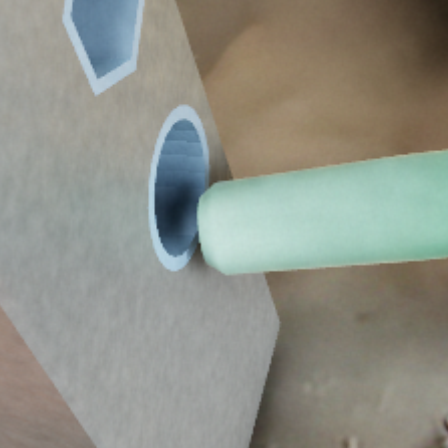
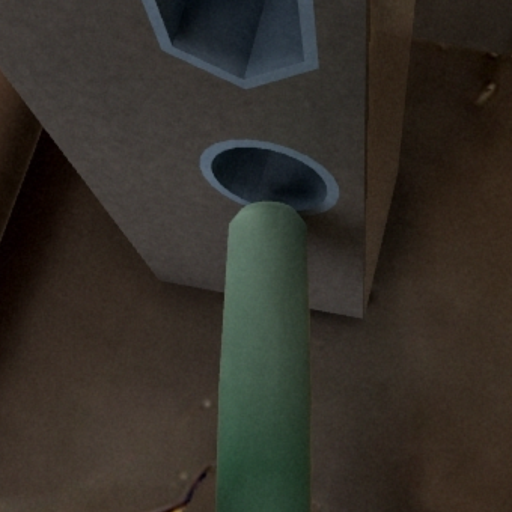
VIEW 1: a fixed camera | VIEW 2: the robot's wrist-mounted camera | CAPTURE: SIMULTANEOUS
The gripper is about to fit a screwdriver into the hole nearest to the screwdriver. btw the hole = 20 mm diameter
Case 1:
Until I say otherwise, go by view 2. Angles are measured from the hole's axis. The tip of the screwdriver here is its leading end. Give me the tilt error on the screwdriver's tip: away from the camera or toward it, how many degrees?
Away from the camera, 2°
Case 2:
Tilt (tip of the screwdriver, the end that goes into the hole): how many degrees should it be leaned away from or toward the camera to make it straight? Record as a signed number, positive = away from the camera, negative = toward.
-2°
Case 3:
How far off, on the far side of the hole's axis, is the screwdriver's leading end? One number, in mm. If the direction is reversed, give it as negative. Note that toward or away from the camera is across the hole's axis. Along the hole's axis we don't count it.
8.8
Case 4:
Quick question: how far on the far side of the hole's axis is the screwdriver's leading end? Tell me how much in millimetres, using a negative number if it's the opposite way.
8.8
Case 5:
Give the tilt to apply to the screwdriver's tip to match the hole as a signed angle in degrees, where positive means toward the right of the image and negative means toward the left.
+13°
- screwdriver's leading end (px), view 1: x=198, y=230
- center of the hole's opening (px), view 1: x=181, y=188
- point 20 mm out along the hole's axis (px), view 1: x=314, y=196
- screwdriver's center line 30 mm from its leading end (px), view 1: x=396, y=210
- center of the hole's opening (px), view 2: x=268, y=181
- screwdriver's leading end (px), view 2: x=268, y=209
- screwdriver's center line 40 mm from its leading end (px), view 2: x=263, y=428
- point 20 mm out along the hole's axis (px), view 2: x=239, y=291
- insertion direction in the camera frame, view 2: [0.24, -0.96, 0.16]
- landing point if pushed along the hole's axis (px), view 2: x=269, y=205
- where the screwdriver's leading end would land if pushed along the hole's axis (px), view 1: x=193, y=230
